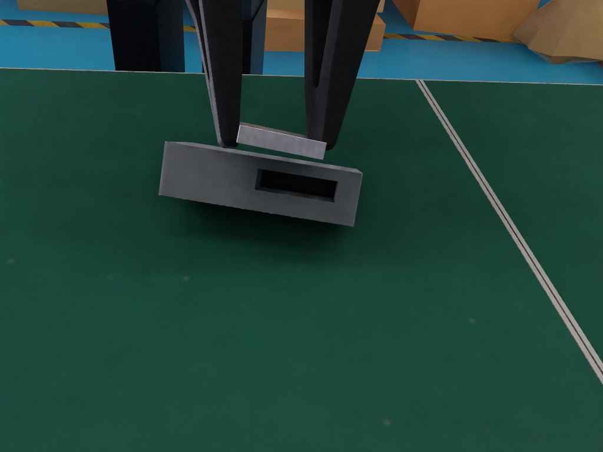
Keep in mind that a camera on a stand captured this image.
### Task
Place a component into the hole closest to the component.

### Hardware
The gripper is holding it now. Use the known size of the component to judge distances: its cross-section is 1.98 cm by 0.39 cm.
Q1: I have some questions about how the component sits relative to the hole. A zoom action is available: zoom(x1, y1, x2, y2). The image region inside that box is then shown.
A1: zoom(140, 40, 380, 280)
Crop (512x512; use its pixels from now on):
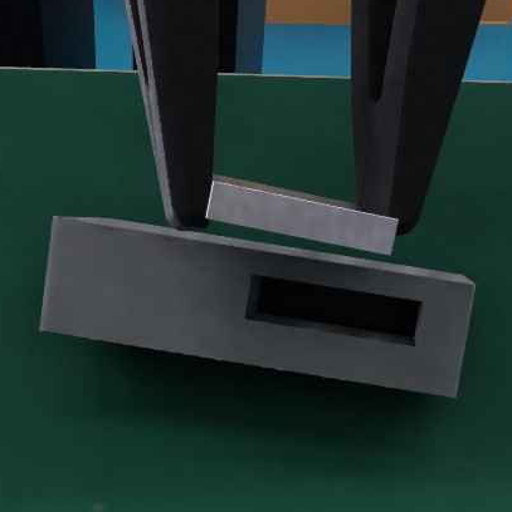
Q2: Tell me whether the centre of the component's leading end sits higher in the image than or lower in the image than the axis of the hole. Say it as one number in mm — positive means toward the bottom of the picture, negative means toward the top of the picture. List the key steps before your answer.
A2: Leading end at x=275, y=203, hole at x=333, y=310
Gap along the axis ≈ 4.8 mm
Pushed straight in, it lands at x=279, y=204
Its miss has a component of 105.6 px toward the top of the picture
Scale that way ≈ 8.15 px/mm
Offset = 105.6 / 8.15 = 13.0 mm
Answer: -13.0
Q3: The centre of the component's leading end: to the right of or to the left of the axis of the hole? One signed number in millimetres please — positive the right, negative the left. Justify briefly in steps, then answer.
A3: Leading end at x=275, y=203, hole at x=333, y=310
Gap along the axis ≈ 4.8 mm
Pushed straight in, it lands at x=279, y=204
Its miss has a component of 53.9 px to the left
Scale that way ≈ 8.1 px/mm
Offset = 53.9 / 8.1 = 6.7 mm
Answer: -6.7
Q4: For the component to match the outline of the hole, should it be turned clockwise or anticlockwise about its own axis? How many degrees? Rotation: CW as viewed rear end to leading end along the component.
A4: 3° anticlockwise
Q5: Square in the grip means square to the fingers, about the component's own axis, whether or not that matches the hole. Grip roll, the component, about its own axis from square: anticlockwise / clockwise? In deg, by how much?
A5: 9° clockwise
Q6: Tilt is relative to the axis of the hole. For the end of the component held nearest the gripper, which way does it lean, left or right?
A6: right
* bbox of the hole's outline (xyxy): [244, 273, 423, 346]
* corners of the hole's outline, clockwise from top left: x=251, y=273, x=423, y=301, x=415, y=346, x=244, y=319
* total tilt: 15°
